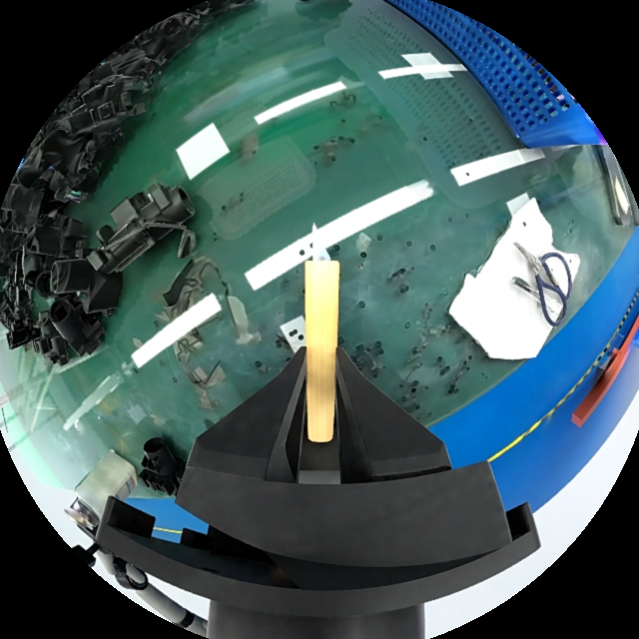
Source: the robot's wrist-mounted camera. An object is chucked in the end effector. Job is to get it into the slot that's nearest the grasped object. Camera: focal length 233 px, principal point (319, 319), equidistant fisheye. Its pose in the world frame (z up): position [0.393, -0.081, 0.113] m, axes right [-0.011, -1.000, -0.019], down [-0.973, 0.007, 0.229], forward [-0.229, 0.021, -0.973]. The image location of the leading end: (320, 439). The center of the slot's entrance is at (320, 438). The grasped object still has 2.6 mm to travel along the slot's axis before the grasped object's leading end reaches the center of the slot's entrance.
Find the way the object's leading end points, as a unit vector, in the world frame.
[-1.00, 0.02, -0.03]
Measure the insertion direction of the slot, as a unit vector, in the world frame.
[-0.95, 0.00, -0.32]
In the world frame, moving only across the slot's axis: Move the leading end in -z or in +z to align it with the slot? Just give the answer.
-z
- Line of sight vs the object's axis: 45°
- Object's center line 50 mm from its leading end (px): (321, 368)
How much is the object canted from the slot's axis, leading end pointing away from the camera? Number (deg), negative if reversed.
-16
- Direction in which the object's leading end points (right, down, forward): [-0.01, 0.96, 0.26]
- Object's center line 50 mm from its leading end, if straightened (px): (318, 386)
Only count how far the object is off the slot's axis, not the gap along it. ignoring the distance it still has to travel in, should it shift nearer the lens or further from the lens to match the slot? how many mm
further from the lens, 2 mm
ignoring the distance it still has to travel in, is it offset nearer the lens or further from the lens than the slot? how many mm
nearer the lens, 2 mm
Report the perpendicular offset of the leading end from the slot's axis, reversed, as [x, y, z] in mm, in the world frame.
[0.7, 0.0, -2.1]
